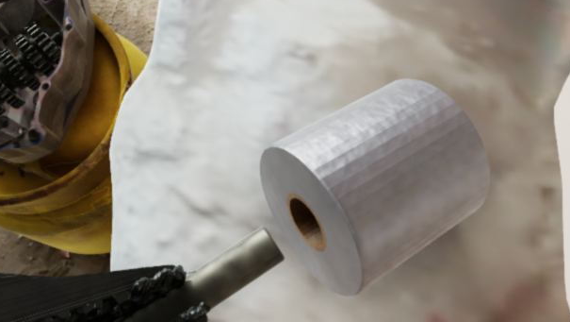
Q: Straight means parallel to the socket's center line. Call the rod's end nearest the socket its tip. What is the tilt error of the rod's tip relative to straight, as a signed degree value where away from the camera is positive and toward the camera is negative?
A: -17°
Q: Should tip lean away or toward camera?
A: away
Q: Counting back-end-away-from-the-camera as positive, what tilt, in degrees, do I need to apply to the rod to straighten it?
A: -17 degrees
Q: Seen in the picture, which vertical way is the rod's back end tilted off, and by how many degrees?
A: Down, 2°
